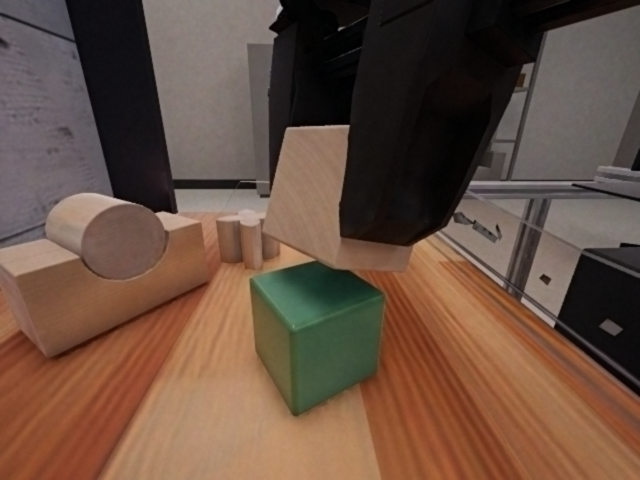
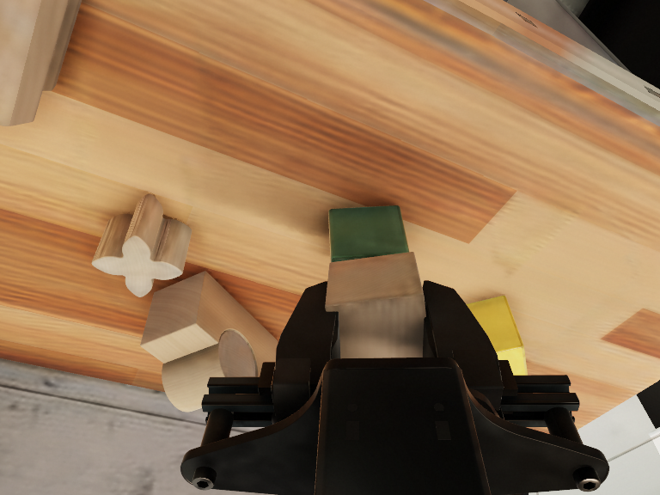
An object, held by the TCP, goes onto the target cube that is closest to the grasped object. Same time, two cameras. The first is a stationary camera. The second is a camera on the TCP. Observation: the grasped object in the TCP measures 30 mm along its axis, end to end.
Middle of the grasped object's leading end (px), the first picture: [332, 253]
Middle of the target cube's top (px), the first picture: [314, 284]
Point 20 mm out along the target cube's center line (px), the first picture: [314, 215]
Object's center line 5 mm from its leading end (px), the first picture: [337, 236]
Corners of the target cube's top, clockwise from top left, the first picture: [247, 275], [329, 255], [388, 293], [290, 329]
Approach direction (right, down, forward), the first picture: [-0.01, 0.93, 0.36]
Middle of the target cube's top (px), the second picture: [370, 283]
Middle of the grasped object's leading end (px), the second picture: [376, 291]
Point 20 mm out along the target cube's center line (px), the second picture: [375, 325]
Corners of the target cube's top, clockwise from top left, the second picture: [331, 257], [410, 254], [405, 305], [333, 309]
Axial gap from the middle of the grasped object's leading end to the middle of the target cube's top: 8.8 mm
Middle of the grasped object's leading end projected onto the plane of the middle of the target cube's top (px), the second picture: [374, 274]
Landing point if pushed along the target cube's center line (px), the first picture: [331, 281]
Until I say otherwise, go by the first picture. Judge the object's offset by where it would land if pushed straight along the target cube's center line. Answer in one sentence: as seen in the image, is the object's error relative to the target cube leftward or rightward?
Its error is rightward.
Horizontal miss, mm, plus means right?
4.9 mm
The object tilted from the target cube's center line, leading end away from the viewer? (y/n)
No
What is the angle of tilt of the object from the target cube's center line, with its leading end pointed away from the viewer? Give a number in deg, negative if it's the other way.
-14
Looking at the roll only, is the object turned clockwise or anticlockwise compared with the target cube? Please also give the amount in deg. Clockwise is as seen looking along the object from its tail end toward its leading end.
8 degrees anticlockwise
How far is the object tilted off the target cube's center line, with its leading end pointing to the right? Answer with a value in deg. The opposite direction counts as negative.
-14
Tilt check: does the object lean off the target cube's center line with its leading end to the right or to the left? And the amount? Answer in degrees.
14 degrees left
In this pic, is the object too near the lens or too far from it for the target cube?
Too far
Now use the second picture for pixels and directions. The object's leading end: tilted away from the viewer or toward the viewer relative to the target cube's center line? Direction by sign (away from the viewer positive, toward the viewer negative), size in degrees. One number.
+19
